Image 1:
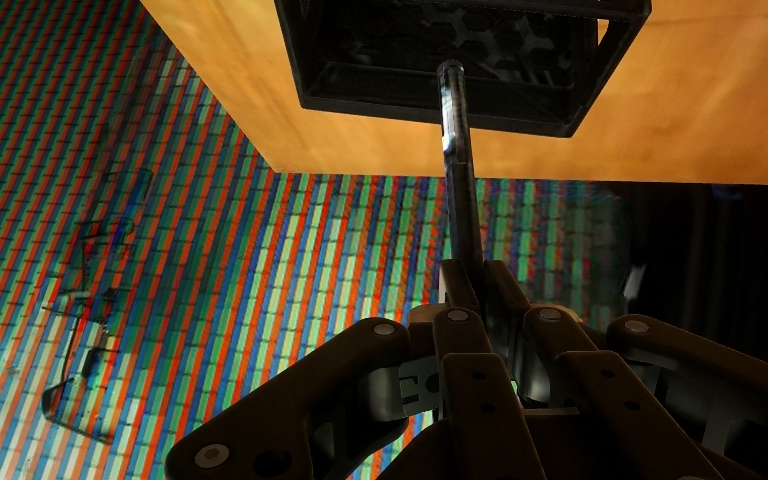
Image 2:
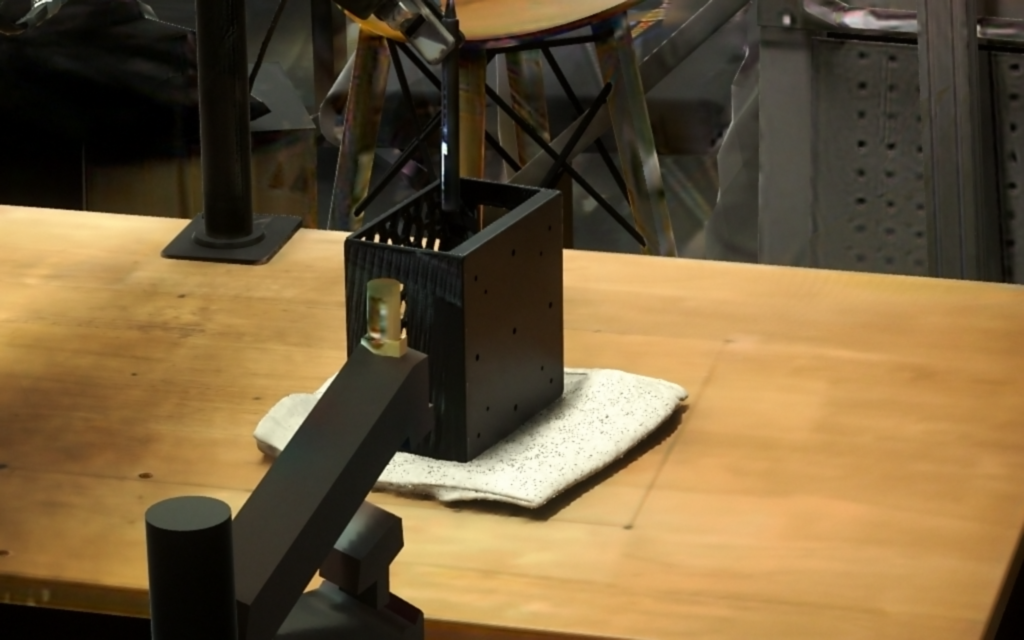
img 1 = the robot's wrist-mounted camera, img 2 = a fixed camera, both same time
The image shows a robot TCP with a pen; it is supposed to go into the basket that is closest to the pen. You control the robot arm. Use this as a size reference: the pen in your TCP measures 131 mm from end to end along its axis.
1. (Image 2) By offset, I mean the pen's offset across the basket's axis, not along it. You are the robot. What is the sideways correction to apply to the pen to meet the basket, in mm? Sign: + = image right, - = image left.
-1 mm

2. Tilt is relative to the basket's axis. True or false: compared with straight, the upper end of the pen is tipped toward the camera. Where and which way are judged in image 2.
False

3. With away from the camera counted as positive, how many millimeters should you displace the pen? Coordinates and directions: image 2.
-3 mm

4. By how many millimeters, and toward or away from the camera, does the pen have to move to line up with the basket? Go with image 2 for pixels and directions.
3 mm toward the camera.
